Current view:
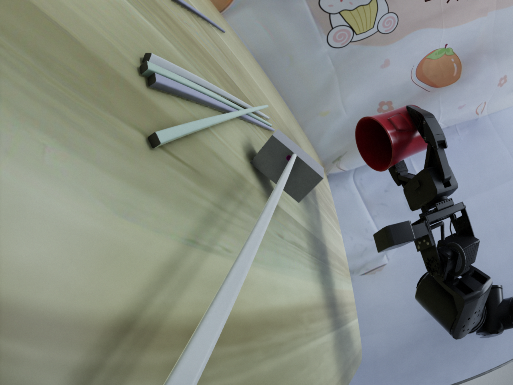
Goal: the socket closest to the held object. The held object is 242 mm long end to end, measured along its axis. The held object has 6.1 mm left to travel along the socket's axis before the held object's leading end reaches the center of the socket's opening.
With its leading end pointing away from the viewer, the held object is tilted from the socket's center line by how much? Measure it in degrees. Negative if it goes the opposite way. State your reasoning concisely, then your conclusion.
Leading end at [294, 155]
50 mm back along its center line: [286, 173]
If it were straight, that would be at [287, 173]
The difference has a component of 0.0 px away from the viewer
At about 1.26 px/mm, that's 0.0 / 1.26 = 0.0 mm
Its back end leans asin(0.0 / 50) = 0° that way
Answer: 0

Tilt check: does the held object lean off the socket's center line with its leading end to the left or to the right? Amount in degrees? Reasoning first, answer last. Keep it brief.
Leading end at [294, 155]
50 mm back along its center line: [286, 173]
If it were straight, that would be at [287, 173]
The difference has a component of 1.3 px to the left
At about 1.35 px/mm, that's 1.3 / 1.35 = 1.0 mm
Its back end leans asin(1.0 / 50) = 1° that way, so its leading end points to the right
Answer: right, 1°

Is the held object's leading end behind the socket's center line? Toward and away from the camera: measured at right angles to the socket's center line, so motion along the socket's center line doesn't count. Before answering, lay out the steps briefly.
Leading end at [294, 155], socket at [289, 158]
Gap along the axis ≈ 6.1 mm
Pushed straight in, it lands at [295, 153]
Its miss has a component of 6.6 px toward the viewer
Scale that way ≈ 0.99 px/mm
Offset = 6.6 / 0.99 = 6.7 mm
Answer: no
